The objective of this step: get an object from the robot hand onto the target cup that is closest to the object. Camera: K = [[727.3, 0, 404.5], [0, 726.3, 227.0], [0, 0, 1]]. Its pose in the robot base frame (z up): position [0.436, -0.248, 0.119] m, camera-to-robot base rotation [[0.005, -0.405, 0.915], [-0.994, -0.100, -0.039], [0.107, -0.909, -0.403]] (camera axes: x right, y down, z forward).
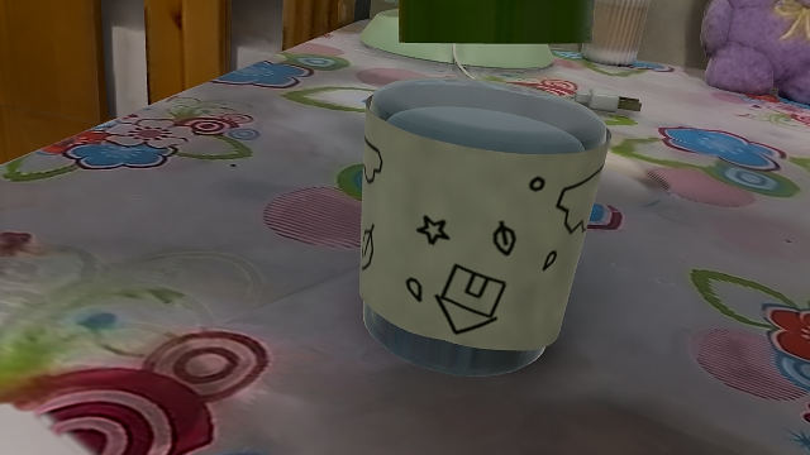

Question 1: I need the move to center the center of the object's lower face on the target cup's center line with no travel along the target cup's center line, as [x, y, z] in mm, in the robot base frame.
[-3.6, -0.8, 0.0]
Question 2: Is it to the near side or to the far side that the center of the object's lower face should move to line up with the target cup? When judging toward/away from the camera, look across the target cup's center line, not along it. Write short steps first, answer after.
Bottom at (494, 42), target cup at (489, 102)
Gap along the axis ≈ 15.7 mm
Pushed straight on, it lands at (485, 99)
Its miss has a component of 2.9 px to the far side
Scale that way ≈ 0.83 px/mm
Offset = 2.9 / 0.83 = 3.5 mm
Answer: near side
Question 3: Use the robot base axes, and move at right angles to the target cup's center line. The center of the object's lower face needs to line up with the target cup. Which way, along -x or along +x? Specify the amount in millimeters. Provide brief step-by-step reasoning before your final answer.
Move right ≈ 1.3 mm, along [-0.14, -0.99, 0.00]
Move to the far side ≈ -3.5 mm, along [0.99, -0.14, 0.00]
x: 1.3 × -0.14 + -3.5 × 0.99 = -3.6 mm
Answer: -x, 3.6 mm
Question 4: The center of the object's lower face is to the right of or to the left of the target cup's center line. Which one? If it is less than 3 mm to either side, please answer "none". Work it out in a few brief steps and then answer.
Bottom at (494, 42), target cup at (489, 102)
Gap along the axis ≈ 15.7 mm
Pushed straight on, it lands at (485, 99)
Its miss has a component of 4.7 px left
Scale that way ≈ 3.61 px/mm
Offset = 4.7 / 3.61 = 1.3 mm
Answer: none
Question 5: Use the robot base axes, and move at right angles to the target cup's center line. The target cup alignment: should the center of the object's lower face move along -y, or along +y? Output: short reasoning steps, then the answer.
Move right ≈ 1.3 mm, along [-0.14, -0.99, 0.00]
Move to the far side ≈ -3.5 mm, along [0.99, -0.14, 0.00]
y: 1.3 × -0.99 + -3.5 × -0.14 = -0.8 mm
Answer: -y
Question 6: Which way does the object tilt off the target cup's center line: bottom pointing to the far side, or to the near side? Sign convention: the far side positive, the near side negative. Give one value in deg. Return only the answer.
-8
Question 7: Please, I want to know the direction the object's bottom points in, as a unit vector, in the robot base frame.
[-0.16, -0.11, -0.98]
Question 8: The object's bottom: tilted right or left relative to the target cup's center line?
right
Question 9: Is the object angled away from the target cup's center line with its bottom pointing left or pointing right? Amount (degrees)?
right, 7°
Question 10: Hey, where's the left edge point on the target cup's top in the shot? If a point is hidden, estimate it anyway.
(377, 86)
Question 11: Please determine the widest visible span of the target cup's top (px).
229 px
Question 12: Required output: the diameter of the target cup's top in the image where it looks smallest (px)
54 px
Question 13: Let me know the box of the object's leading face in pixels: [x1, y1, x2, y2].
[399, 41, 592, 43]
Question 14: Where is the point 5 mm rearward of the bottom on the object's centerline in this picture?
(494, 23)
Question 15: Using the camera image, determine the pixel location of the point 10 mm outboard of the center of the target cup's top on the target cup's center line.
(495, 66)
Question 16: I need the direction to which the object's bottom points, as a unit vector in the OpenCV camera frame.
[0.00, 0.97, 0.26]
